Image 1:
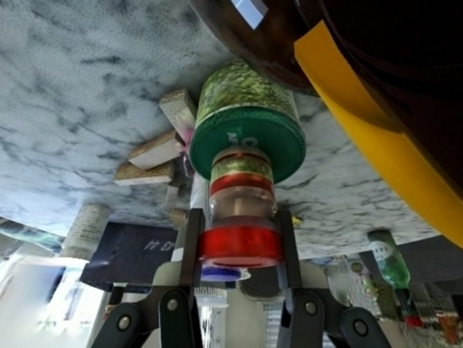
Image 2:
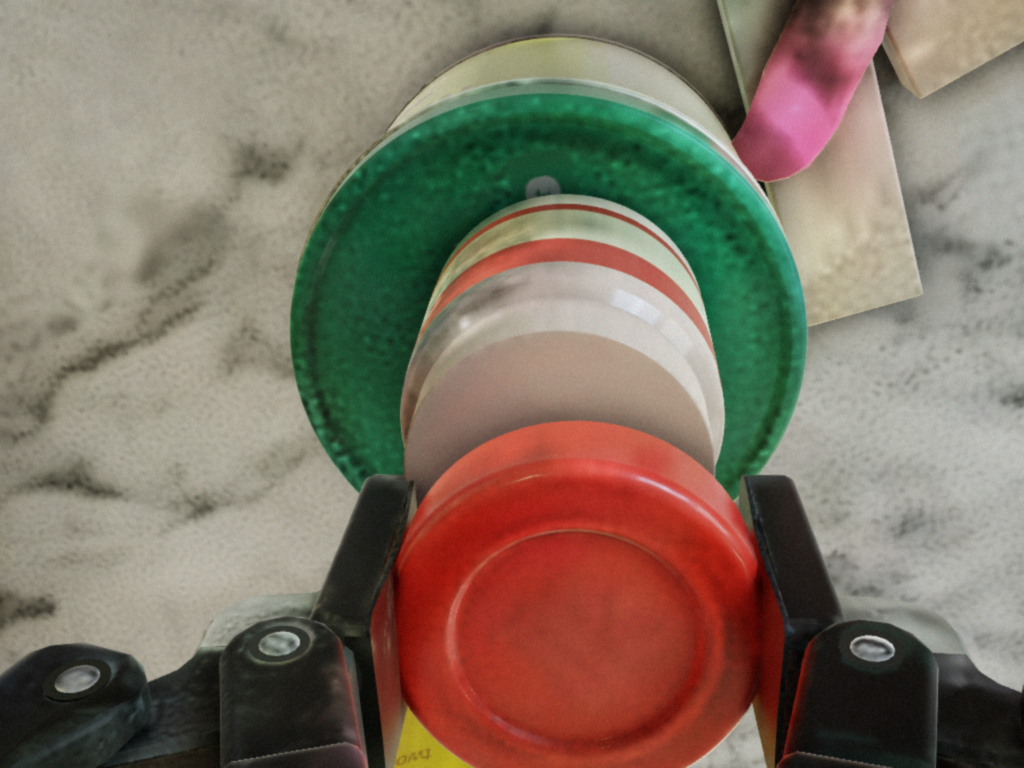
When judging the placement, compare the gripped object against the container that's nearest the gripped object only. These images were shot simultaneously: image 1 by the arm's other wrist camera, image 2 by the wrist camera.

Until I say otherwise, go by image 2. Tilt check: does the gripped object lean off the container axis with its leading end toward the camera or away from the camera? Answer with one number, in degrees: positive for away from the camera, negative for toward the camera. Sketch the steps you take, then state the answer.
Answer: If it were straight, the gripped object would be seen about 34° from end-on
It's seen about 30° from end-on
Its tail end leans 34 - 30 = 4° toward the camera, so its leading end points away from the camera
Answer: 4
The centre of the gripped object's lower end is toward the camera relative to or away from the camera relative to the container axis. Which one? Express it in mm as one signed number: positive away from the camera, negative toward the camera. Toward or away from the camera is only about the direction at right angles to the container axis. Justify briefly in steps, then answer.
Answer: Image 2: leading end at (577, 583), container at (558, 475)
Image 1: leading end at (239, 237), container at (242, 228)
Let g be the gap along the axis, d the offset away from image 2's camera, and s the offset to the right in image 2
s ≈ 2.8 mm
In image 2 it looks 13.2 mm out along the axis: 0.48 g + 0.88 d - 0.02 s = 13.2
In image 1 it looks 5.0 mm out along the axis: 0.94 g - 0.34 d - 0.03 s = 5.0
Solving: g = 9.1 mm, d = 10.1 mm
Answer: 10.1
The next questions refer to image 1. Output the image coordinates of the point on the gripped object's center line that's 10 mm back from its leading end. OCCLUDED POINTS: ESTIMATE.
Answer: (239, 256)
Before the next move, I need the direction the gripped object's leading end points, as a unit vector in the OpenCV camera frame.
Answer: [0.01, -0.85, 0.52]
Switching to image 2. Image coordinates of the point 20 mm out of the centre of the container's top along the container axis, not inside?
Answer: (554, 560)
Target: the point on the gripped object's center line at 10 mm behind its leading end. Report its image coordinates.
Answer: (575, 627)
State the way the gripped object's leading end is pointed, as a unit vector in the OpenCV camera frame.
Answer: [0.07, -0.35, 0.93]
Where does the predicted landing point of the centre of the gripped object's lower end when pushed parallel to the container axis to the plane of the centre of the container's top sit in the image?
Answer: (578, 544)
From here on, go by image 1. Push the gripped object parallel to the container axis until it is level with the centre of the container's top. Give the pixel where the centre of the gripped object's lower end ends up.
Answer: (239, 221)
